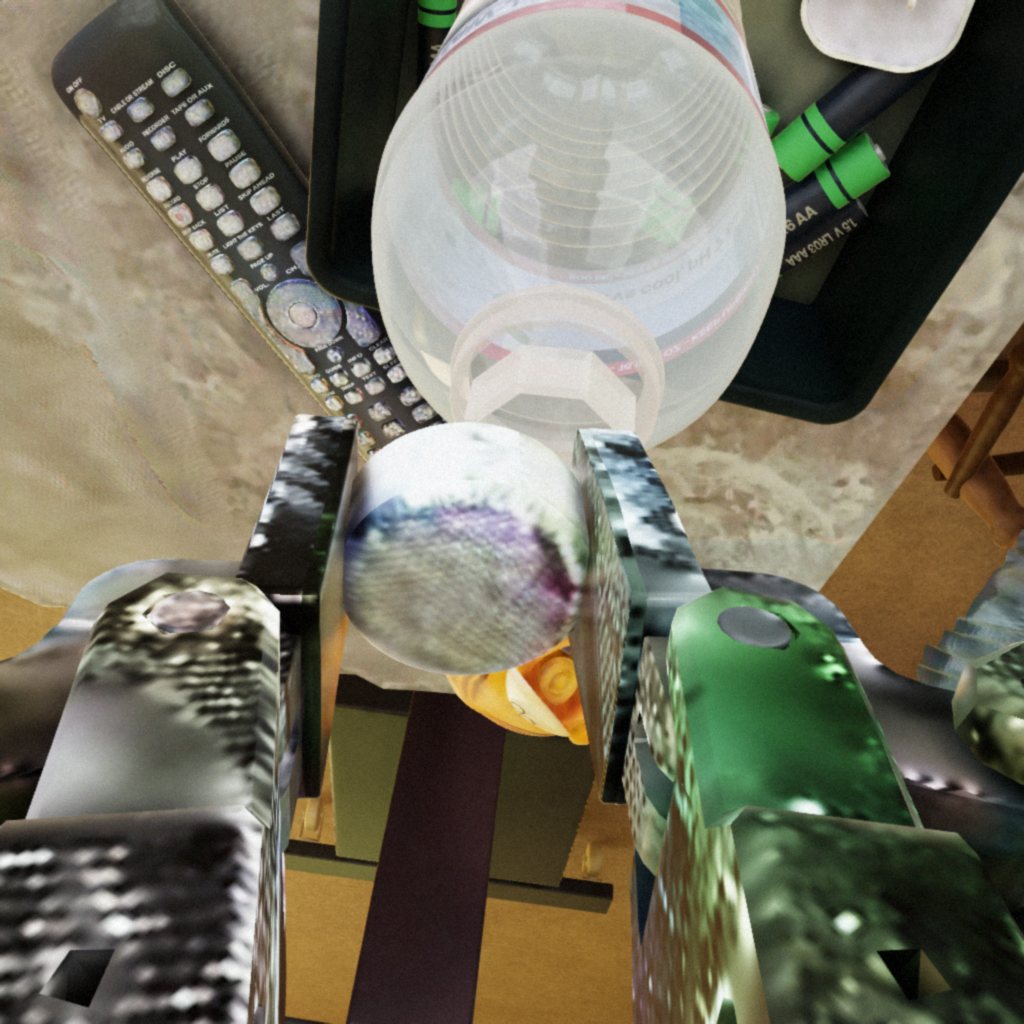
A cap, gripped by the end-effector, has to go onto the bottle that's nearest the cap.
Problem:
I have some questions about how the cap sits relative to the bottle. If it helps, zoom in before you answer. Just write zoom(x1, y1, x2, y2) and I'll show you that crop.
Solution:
zoom(370, 210, 900, 740)
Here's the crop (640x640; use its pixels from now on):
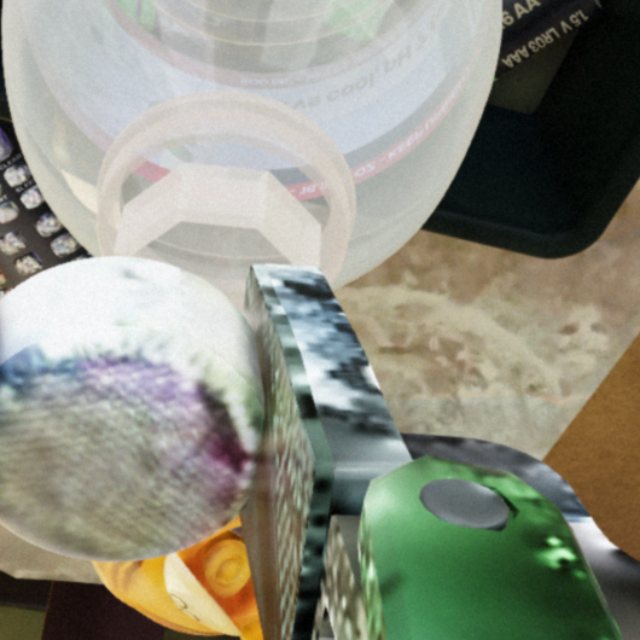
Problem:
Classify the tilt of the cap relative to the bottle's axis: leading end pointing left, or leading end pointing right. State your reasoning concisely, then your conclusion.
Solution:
Leading end at x=116, y=382
10 mm back along its center line: x=116, y=454
If it were straight, that would be at x=98, y=466
The difference has a component of 15.4 px right
At about 11.91 px/mm, that's 15.4 / 11.91 = 1.3 mm
Its back end leans asin(1.3 / 10) = 7° that way, so its leading end points left
Answer: left
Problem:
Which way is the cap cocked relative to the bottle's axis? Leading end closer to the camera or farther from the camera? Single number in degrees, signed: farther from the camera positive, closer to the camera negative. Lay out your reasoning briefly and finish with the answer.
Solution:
If it were straight, the cap would be seen about 46° from end-on
It's seen about 37° from end-on
Its back end leans 46 - 37 = 9° closer to the camera, so its leading end points farther from the camera
Answer: 9
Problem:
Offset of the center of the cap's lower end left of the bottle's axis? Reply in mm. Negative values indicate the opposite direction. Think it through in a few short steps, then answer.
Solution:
Leading end at x=116, y=382, bottle at x=213, y=295
Gap along the axis ≈ 13.7 mm
Pushed straight on, it lands at x=136, y=285
Its miss has a component of 77.1 px left
Scale that way ≈ 10.07 px/mm
Offset = 77.1 / 10.07 = 7.7 mm
Answer: 7.7
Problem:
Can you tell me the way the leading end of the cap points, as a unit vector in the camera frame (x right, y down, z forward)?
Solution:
[-0.04, -0.59, 0.81]
